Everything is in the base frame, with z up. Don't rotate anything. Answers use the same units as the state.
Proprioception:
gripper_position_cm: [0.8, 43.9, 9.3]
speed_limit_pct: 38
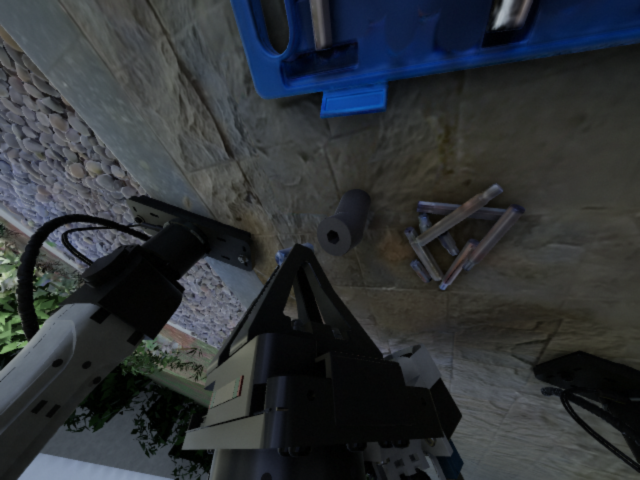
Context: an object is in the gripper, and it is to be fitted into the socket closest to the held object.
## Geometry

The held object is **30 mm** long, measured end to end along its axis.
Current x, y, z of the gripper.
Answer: [0.8, 43.9, 9.3]
